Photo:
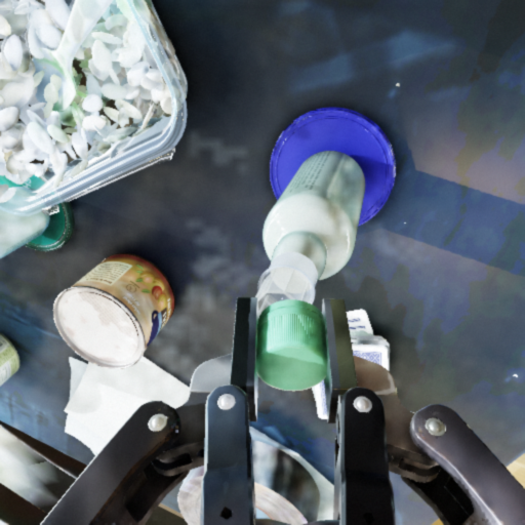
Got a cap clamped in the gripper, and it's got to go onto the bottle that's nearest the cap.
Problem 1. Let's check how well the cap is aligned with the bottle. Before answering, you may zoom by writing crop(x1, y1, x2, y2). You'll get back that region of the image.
crop(230, 280, 370, 420)
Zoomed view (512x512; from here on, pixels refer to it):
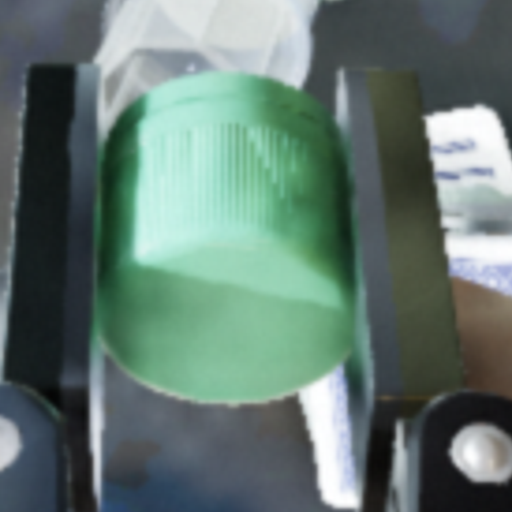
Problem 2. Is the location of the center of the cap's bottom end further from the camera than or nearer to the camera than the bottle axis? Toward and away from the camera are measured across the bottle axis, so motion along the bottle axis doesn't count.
nearer
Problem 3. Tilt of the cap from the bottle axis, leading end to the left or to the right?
left
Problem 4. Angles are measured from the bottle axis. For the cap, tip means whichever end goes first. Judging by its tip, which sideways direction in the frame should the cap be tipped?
Right
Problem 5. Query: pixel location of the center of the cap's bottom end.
x=224, y=159
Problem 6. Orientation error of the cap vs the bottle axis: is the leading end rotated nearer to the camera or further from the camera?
nearer
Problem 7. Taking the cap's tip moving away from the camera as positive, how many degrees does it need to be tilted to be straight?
5°
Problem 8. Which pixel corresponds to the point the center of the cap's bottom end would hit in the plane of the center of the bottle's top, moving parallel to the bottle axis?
x=239, y=119
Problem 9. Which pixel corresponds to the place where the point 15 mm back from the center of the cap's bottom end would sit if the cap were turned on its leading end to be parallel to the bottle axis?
x=191, y=254
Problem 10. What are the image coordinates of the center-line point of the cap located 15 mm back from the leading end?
x=227, y=276
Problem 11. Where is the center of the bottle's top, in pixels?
x=174, y=115
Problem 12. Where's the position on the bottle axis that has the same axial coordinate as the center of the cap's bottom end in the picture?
x=158, y=155
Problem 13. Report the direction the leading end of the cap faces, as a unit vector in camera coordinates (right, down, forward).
[0.03, -0.62, 0.78]
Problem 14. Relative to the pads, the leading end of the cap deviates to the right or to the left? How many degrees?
0°
